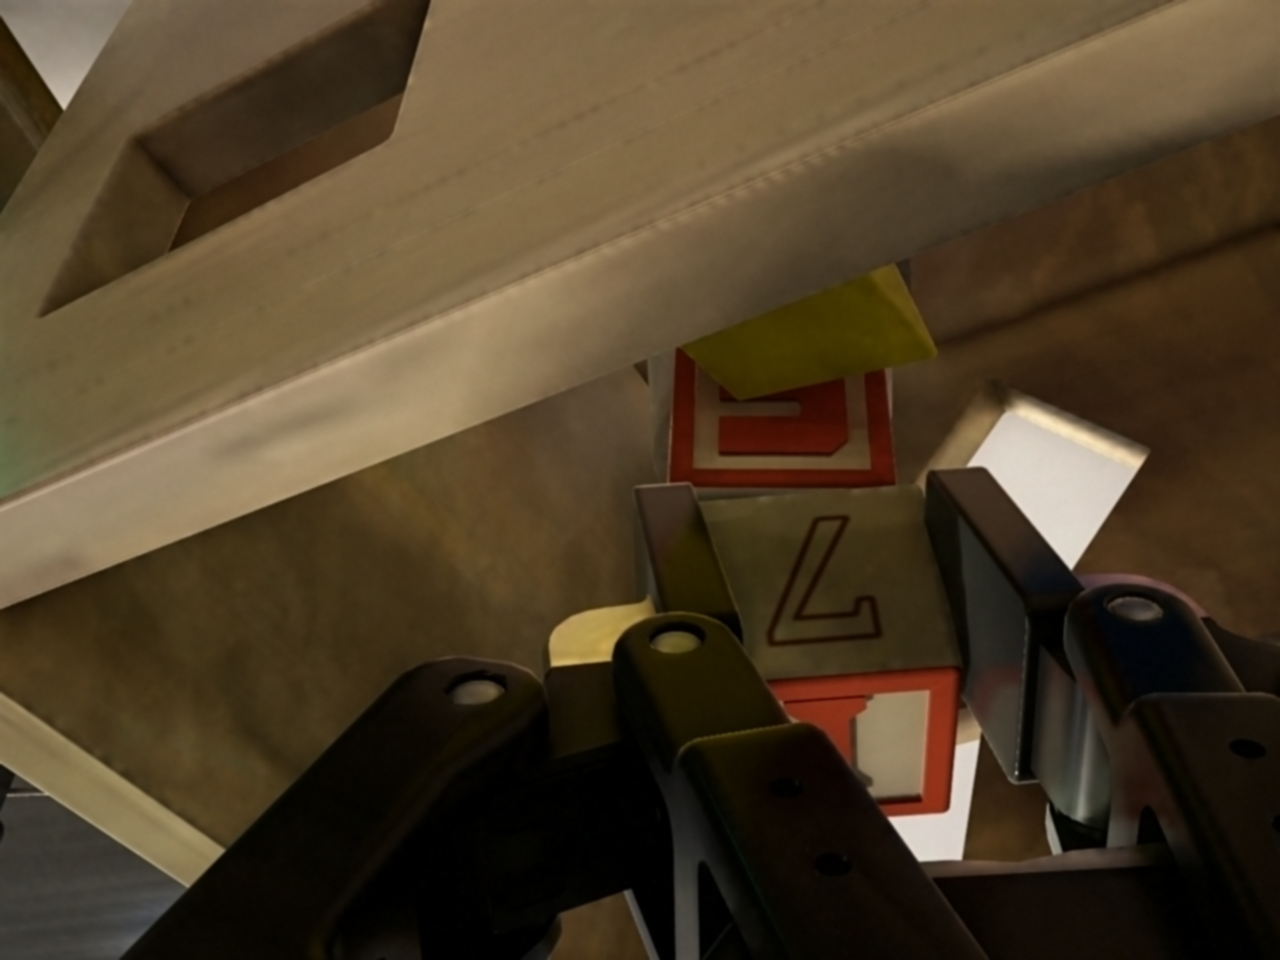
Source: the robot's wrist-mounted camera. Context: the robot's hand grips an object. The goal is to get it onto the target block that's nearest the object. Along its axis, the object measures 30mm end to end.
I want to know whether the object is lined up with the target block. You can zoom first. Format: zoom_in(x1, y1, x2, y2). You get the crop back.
zoom_in(510, 400, 1070, 960)
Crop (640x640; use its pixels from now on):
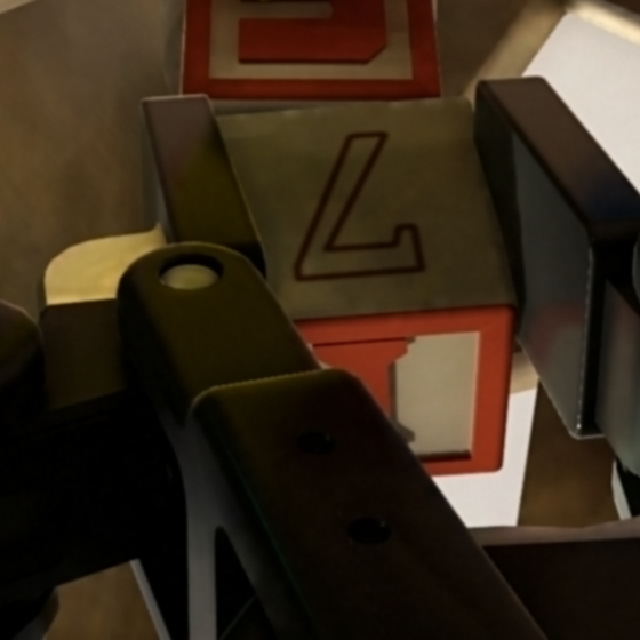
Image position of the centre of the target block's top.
[308, 185]
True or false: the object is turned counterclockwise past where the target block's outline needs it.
True
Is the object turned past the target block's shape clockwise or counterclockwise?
counterclockwise
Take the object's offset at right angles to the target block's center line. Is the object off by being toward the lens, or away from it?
Toward the lens, 2 mm.
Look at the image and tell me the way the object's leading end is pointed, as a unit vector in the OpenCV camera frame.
[-0.02, -0.69, 0.72]
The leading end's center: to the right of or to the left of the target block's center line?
right
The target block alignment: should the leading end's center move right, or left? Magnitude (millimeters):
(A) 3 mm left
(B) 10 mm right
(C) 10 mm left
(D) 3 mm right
A
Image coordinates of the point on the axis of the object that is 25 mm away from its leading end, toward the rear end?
[361, 366]
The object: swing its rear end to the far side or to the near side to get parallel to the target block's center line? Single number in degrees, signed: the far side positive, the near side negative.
1.4
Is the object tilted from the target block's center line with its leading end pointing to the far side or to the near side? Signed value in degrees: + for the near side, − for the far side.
-1.4
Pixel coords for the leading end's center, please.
[337, 192]
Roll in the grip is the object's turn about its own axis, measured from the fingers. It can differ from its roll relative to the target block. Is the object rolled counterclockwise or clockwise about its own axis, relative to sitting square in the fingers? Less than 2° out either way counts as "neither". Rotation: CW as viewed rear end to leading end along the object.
counterclockwise
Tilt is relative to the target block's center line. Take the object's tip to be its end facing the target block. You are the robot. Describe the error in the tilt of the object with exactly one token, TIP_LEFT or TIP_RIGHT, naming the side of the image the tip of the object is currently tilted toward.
TIP_LEFT
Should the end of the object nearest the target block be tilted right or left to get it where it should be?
right
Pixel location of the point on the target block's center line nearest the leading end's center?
[308, 205]
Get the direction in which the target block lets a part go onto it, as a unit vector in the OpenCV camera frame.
[0.05, -0.72, 0.70]
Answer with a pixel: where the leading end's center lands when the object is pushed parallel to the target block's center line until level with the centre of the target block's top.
[337, 173]
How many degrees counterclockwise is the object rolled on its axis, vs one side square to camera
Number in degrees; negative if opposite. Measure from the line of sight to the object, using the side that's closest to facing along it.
-4.3
